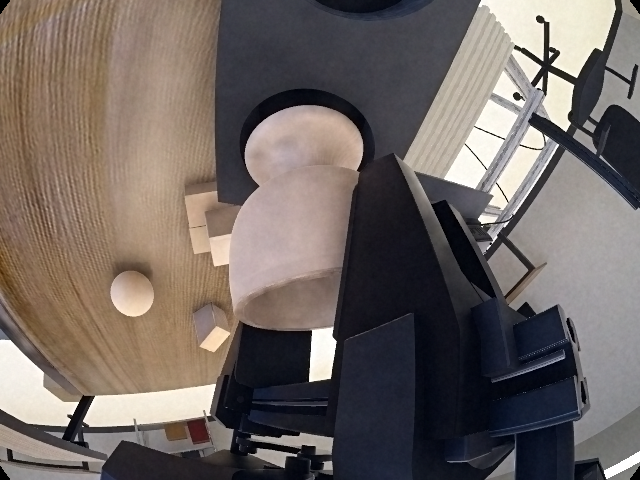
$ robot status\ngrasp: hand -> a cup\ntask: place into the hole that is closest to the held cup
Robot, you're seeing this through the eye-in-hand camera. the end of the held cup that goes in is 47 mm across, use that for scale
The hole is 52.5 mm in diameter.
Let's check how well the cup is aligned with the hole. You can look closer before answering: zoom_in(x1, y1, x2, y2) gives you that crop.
zoom_in(90, 20, 420, 350)
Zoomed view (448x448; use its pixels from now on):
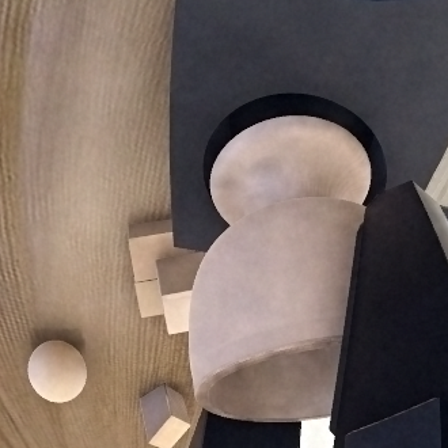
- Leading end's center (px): [291, 181]
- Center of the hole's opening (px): [293, 179]
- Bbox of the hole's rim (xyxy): [203, 93, 386, 245]
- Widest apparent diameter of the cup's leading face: 159 px
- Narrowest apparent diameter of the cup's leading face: 119 px
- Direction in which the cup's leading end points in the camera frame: [-0.14, -0.85, 0.51]
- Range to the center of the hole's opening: 10.5 cm
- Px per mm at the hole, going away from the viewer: 2.9
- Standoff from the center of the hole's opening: 5 mm
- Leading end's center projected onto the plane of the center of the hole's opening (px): [292, 172]
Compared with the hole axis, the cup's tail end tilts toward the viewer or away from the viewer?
Away
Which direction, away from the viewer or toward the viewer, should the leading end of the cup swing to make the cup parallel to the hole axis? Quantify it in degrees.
5 degrees away
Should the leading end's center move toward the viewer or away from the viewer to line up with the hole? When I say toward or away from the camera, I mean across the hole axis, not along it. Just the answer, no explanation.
Away
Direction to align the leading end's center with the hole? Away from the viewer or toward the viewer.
Away
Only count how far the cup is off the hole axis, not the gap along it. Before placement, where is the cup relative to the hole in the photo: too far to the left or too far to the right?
It's too far to the left.
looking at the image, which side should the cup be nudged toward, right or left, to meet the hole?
right
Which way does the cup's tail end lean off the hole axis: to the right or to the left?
Right
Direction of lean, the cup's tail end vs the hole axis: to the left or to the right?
Right
